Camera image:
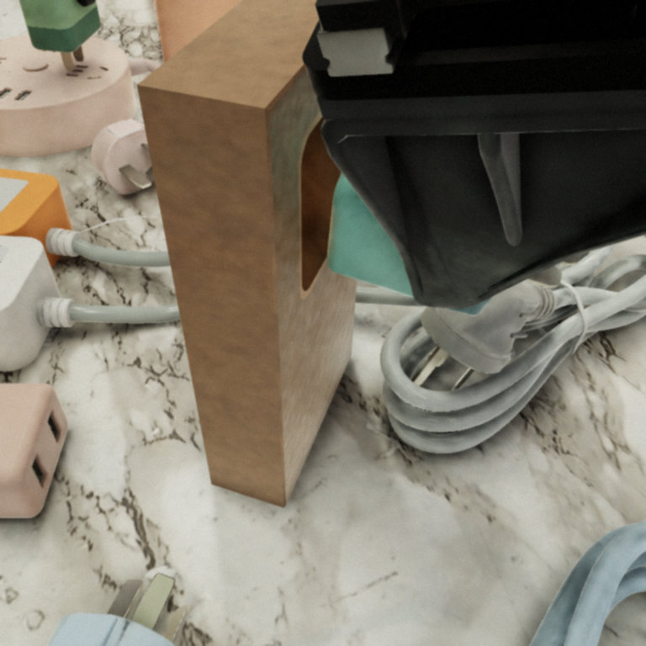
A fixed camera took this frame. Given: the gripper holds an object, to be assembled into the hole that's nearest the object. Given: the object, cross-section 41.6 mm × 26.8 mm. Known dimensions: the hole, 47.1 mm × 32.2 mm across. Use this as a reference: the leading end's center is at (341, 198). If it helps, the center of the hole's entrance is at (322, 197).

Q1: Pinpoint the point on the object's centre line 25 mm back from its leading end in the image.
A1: (431, 226)
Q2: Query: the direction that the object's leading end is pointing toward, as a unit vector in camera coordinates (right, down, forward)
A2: [-0.95, -0.31, 0.08]
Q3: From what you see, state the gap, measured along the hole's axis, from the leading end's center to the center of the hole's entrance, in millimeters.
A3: 4.4 mm
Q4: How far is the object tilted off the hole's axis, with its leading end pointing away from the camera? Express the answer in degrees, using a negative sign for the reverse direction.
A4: -7.3
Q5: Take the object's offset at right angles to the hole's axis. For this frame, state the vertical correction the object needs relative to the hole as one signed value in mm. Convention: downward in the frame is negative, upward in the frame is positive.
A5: -0.6 mm
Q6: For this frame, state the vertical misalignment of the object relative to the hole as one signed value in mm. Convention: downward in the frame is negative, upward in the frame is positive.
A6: +0.6 mm
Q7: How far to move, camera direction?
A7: 2.7 mm toward the camera.
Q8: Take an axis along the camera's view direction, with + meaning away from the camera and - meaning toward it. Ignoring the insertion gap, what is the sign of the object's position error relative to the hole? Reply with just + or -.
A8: +
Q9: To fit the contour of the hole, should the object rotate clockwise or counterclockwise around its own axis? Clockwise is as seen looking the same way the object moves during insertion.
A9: clockwise
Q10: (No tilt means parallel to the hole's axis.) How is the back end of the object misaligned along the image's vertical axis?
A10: Tilted down
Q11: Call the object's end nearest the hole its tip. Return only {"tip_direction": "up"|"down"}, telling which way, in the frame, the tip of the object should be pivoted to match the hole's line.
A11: {"tip_direction": "down"}
